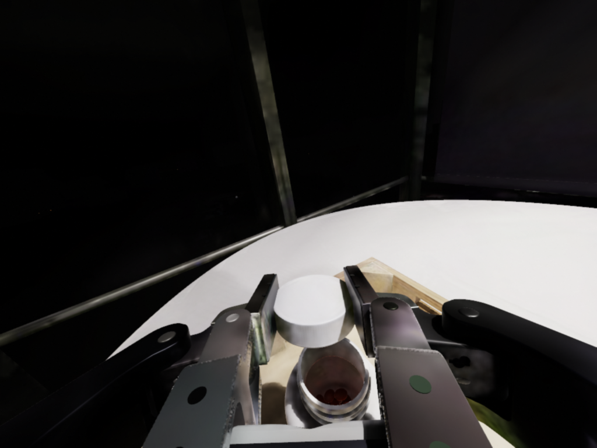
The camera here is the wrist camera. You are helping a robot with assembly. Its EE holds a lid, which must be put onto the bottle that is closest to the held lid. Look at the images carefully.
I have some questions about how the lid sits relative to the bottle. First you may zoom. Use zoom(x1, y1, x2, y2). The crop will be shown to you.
zoom(250, 228, 470, 448)
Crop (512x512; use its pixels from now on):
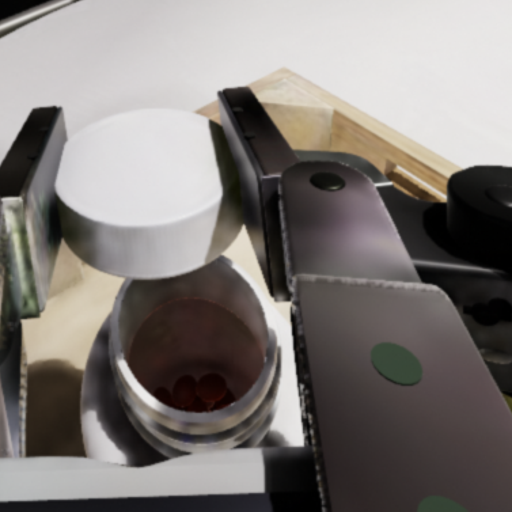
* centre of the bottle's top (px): [190, 320]
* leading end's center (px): [150, 201]
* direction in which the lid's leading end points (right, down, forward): [0.13, 0.96, 0.24]
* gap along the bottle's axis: 22.7 mm
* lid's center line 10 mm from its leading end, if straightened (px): [145, 166]
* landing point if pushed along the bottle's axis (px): [160, 270]

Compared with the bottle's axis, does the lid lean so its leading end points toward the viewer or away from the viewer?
toward

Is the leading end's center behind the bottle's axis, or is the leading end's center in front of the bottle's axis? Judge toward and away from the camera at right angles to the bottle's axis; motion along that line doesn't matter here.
behind

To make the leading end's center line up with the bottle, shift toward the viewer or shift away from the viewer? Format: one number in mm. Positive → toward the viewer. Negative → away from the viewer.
11.6
